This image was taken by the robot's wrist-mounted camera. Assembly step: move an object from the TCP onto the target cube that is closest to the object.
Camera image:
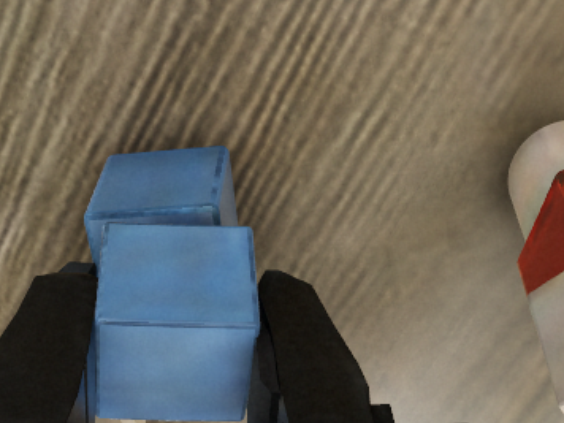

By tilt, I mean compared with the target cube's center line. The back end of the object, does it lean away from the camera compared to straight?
Yes
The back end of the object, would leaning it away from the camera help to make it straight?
No
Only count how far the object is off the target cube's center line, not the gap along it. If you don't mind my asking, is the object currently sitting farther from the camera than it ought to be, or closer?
closer
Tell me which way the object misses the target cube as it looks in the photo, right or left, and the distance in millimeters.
Right, 3 millimeters
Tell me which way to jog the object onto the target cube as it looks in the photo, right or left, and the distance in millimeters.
Left, 3 millimeters
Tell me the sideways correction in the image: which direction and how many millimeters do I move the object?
Left, 3 mm
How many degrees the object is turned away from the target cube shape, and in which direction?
12° clockwise
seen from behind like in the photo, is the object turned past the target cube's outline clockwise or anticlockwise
clockwise
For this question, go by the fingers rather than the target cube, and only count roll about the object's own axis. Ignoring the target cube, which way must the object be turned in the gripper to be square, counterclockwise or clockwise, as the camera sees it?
It must be turned counterclockwise in the gripper.
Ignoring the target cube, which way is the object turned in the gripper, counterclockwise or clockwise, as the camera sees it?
It's turned clockwise in the gripper.
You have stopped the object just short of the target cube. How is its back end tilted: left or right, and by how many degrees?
Right, 9°
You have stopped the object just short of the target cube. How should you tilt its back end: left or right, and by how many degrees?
Left, 9°
